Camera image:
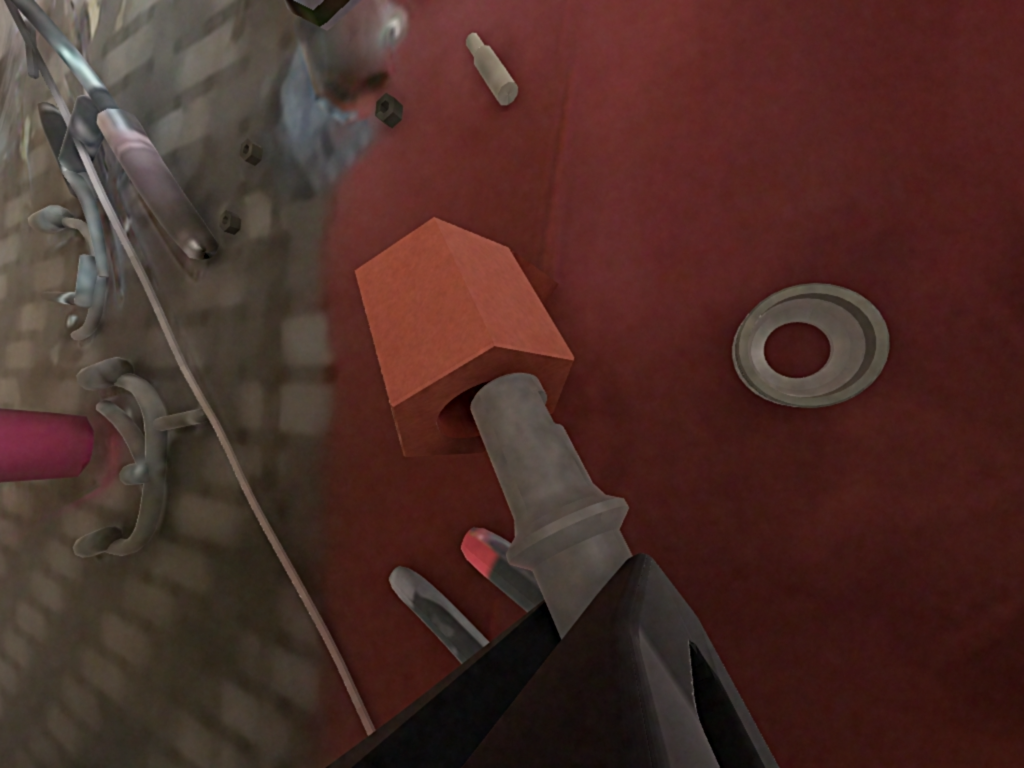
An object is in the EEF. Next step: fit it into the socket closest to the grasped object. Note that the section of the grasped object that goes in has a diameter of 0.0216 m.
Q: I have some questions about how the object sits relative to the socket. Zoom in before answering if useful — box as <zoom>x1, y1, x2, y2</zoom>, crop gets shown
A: <zoom>330, 230, 750, 650</zoom>
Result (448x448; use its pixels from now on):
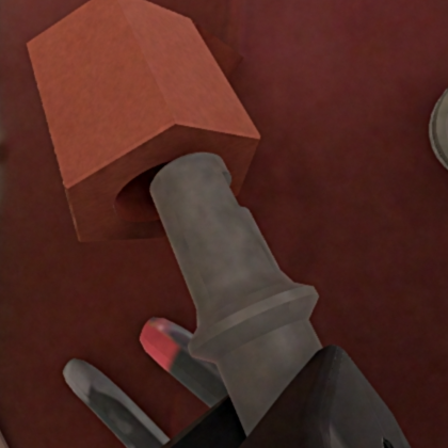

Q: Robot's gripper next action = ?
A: Move the object 5 mm to the left and 8 mm further from the camera. Then slide it straight in.
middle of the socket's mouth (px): (167, 192)
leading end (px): (185, 174)
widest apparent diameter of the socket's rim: 110 px
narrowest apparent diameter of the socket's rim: 52 px
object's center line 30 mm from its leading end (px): (249, 312)
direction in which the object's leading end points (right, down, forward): [-0.38, -0.79, 0.49]
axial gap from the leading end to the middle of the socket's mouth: 2 mm
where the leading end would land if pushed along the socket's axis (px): (182, 166)
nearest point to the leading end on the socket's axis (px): (170, 199)
